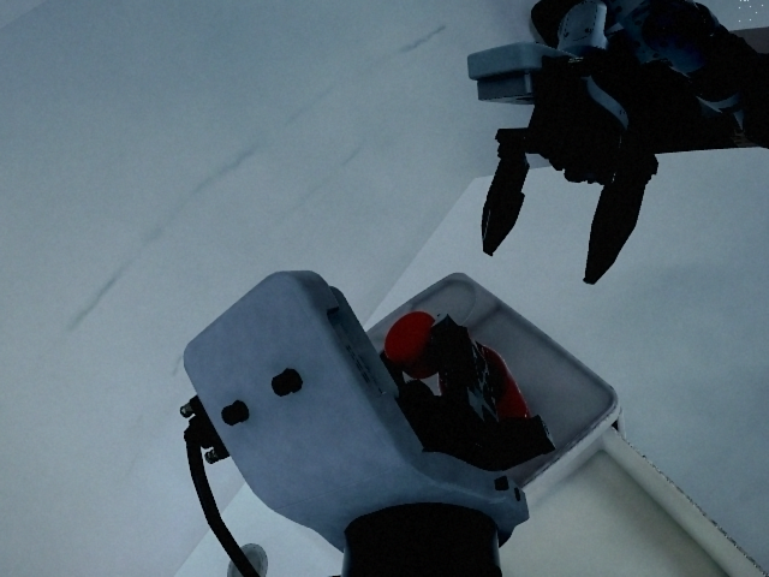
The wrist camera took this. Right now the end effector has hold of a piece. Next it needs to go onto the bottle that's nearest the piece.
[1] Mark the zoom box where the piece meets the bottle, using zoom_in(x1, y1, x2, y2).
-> zoom_in(350, 270, 490, 410)
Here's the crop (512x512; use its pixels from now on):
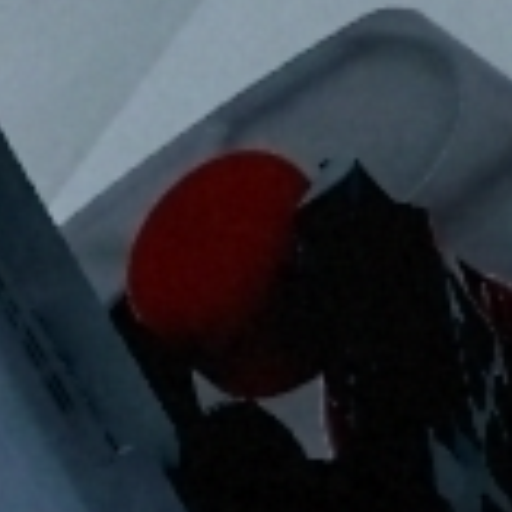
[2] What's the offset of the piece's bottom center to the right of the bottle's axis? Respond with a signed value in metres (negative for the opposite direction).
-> -0.0131
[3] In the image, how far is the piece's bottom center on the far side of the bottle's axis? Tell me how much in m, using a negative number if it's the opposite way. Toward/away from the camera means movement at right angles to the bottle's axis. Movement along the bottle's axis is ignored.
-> -0.0038
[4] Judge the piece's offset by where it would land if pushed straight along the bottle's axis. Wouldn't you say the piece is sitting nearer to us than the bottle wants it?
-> Yes
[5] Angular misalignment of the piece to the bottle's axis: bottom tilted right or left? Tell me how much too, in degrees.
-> 7° right
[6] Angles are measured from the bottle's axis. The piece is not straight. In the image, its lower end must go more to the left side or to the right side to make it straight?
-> left
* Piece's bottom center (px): x=285, y=307
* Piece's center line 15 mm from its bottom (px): x=227, y=252
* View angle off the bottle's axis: 49°
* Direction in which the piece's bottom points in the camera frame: [0.60, 0.61, 0.52]
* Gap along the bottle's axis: 0.0041 m
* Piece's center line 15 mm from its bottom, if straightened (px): x=237, y=241
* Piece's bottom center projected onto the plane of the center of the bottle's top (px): x=297, y=324
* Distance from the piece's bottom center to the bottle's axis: 0.0137 m
